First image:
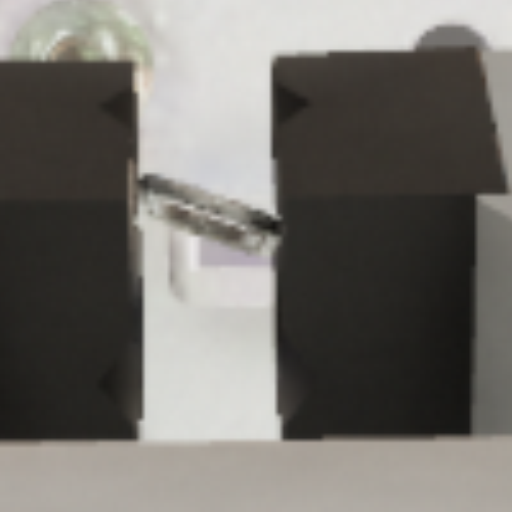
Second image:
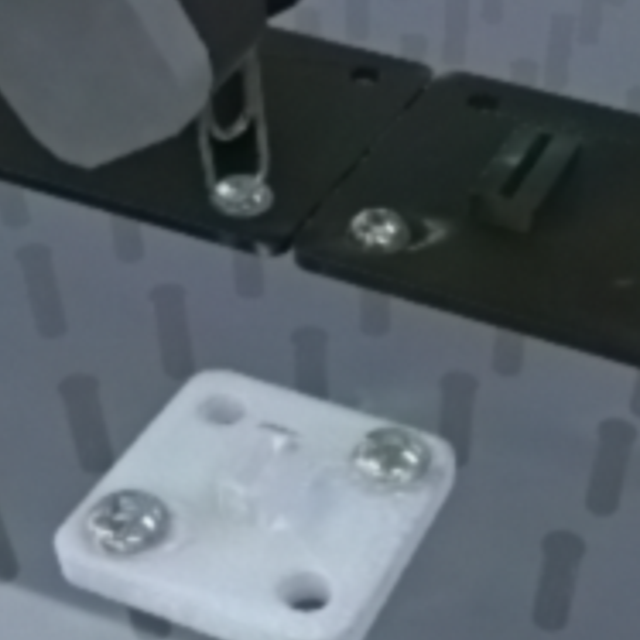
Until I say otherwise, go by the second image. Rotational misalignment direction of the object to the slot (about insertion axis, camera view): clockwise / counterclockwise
clockwise
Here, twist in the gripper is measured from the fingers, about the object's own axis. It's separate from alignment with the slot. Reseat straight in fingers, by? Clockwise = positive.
-21°
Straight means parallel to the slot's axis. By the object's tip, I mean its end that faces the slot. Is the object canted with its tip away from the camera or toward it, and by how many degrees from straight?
Tip away from the camera, 5°
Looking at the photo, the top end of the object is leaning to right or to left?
left
